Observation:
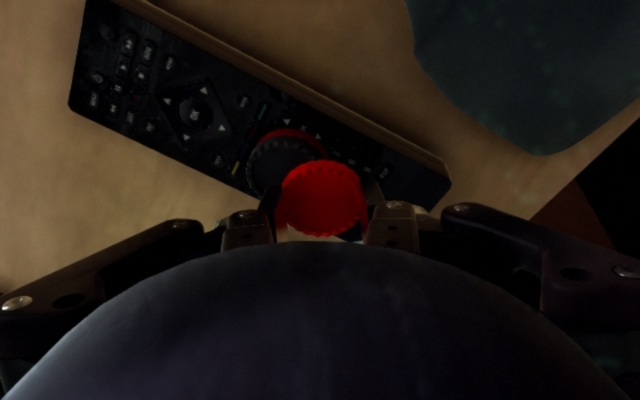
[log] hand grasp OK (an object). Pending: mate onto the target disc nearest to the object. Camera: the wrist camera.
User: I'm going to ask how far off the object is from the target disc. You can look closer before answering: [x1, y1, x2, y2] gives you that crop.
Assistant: [220, 10, 510, 300]
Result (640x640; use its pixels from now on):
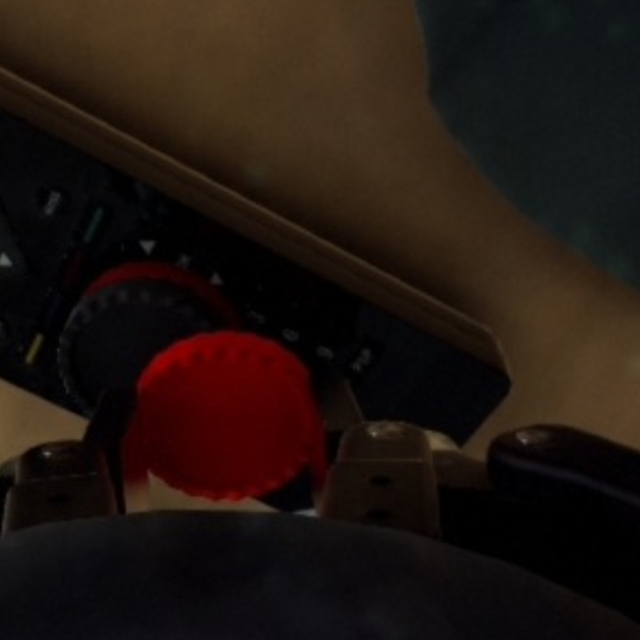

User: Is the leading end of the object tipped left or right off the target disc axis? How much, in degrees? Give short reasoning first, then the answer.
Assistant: Leading end at (225, 408)
10 mm back along its center line: (226, 442)
If it were straight, that would be at (218, 442)
The difference has a component of 8.2 px right
At about 5.86 px/mm, that's 8.2 / 5.86 = 1.4 mm
Its tail end leans asin(1.4 / 10) = 8° that way, so its leading end points left
Answer: 8° left
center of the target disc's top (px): (144, 370)
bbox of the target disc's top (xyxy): [57, 292, 233, 441]
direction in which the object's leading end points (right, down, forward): [-0.02, -0.59, 0.81]
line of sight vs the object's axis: 36°
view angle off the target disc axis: 35°
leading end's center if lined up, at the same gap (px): (136, 394)
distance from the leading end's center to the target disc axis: 16.0 mm
